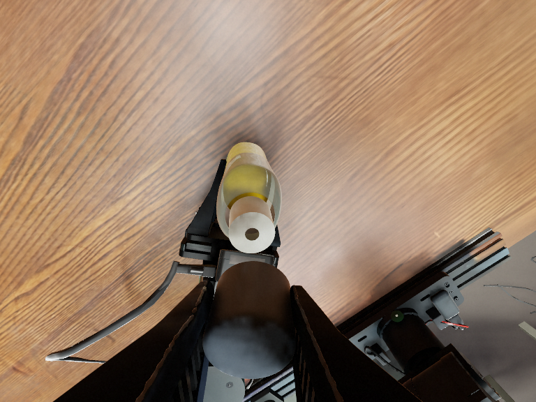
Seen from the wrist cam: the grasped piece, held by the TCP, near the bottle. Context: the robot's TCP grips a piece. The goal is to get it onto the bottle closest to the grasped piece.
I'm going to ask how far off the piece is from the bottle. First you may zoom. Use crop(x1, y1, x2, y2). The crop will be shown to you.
crop(110, 110, 360, 360)
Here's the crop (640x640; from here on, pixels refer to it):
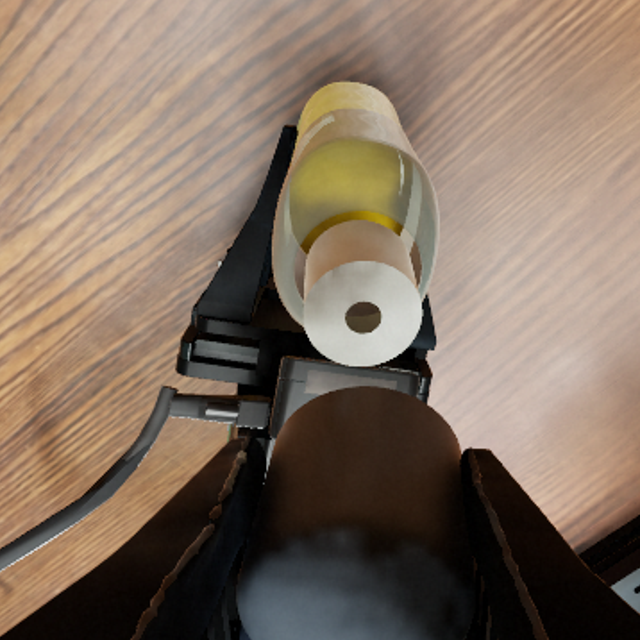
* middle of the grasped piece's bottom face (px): (367, 466)
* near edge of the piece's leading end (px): (360, 386)
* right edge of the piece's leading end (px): (462, 463)
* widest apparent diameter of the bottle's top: 121 px
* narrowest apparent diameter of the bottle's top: 105 px
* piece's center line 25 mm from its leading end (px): (356, 604)
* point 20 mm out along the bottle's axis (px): (368, 369)
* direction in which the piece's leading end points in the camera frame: [0.00, -0.36, 0.93]
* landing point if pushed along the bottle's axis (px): (359, 353)

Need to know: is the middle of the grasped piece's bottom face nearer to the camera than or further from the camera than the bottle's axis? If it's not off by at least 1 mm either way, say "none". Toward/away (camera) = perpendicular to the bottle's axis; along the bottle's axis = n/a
further

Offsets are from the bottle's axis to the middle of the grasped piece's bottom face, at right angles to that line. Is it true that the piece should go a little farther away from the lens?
No

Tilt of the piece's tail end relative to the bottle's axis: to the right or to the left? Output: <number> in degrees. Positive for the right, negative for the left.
-6

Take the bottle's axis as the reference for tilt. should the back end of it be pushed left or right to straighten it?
right
